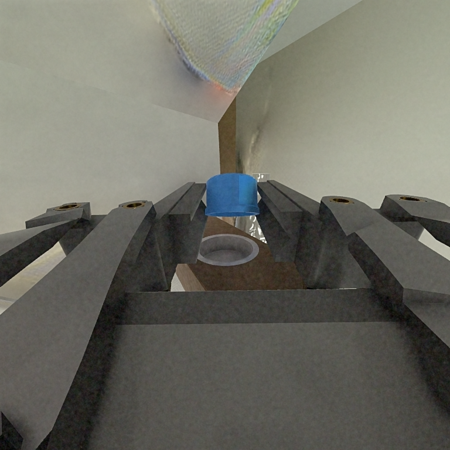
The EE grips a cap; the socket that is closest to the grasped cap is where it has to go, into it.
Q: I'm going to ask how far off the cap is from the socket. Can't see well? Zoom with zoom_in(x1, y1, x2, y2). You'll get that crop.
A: zoom_in(150, 150, 300, 300)
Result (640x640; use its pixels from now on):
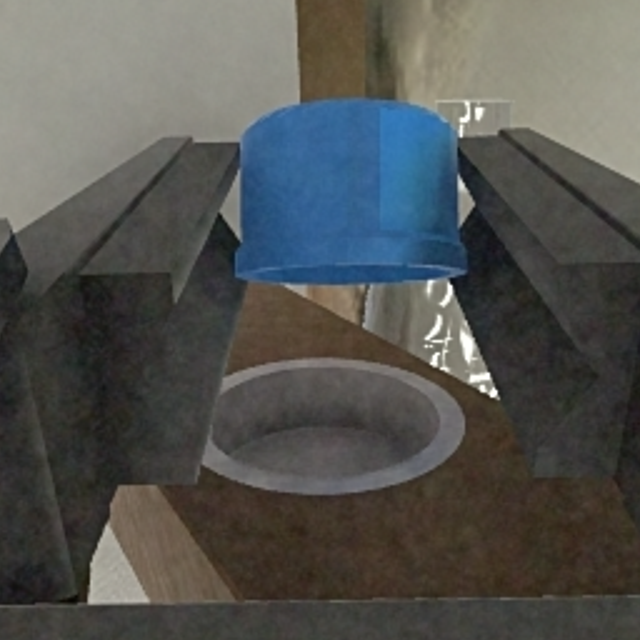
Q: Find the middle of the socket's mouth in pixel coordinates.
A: (322, 413)
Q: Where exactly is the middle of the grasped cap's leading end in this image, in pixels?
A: (350, 275)
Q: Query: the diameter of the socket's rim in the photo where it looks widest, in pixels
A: 235
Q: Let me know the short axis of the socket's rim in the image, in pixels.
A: 111
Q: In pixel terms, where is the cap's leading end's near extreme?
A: (352, 263)
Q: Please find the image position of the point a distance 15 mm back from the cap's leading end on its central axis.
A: (348, 171)
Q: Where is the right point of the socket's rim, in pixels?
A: (438, 413)
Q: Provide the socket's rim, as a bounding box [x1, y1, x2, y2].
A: [205, 366, 439, 477]
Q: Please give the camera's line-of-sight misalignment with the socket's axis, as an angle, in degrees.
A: 62
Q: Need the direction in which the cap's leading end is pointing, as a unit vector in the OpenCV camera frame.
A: [0.01, 1.00, -0.03]
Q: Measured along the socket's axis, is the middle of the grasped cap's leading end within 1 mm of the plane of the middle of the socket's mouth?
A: No
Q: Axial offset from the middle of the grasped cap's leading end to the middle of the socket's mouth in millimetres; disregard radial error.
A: 24 mm
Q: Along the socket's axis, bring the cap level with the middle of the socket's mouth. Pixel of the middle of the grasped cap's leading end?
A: (349, 426)
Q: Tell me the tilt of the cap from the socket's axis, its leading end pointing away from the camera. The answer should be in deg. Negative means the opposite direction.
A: -22
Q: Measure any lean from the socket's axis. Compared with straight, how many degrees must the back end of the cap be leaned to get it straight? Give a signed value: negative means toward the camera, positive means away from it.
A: -22°
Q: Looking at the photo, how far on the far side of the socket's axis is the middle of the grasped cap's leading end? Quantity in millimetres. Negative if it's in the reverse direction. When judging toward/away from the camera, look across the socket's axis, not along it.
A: -4
